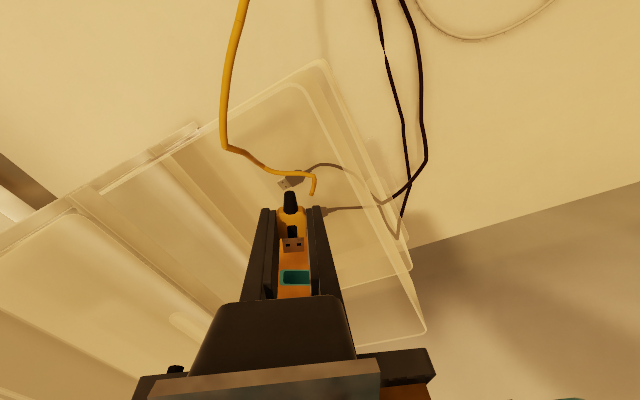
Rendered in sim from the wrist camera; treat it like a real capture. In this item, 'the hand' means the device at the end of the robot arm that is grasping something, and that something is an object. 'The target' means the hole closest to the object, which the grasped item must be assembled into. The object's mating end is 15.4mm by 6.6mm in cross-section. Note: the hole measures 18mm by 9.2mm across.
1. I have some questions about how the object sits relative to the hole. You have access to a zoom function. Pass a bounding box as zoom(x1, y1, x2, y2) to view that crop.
zoom(220, 130, 380, 290)
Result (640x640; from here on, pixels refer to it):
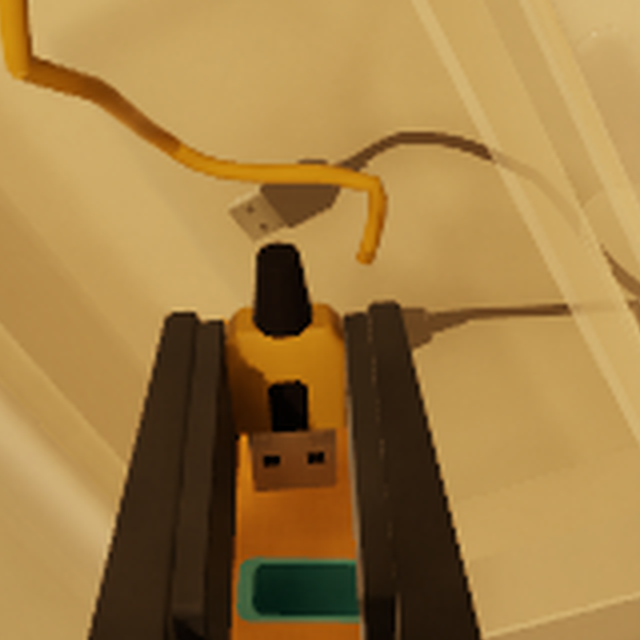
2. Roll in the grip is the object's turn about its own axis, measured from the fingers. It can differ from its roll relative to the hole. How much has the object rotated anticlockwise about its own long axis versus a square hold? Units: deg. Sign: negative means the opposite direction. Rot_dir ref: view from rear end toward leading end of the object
1
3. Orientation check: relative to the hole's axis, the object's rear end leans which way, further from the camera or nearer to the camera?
nearer
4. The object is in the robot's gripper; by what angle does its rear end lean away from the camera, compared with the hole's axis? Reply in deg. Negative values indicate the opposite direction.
-2
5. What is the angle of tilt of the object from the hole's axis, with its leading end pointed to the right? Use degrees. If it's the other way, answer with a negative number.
6
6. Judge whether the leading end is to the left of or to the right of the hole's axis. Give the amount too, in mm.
left, 4.2 mm
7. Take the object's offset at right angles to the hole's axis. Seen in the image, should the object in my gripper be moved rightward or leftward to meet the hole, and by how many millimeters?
Rightward, 4.2 mm
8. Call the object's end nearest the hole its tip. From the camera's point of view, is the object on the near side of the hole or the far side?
The far side.
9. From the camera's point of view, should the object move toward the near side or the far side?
Toward the near side.
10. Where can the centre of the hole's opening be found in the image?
[314, 589]
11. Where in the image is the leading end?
[296, 478]
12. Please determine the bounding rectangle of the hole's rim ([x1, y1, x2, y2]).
[251, 563, 376, 615]
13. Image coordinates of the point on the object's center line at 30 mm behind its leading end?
[282, 313]
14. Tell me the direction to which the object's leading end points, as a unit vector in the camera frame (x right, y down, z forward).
[-0.01, 0.81, 0.59]
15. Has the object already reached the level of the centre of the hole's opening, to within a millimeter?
no
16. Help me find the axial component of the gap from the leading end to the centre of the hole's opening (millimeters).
16.2 mm
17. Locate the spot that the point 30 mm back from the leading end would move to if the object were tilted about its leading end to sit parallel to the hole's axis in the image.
[309, 309]
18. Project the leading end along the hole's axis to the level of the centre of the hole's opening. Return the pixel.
[289, 553]
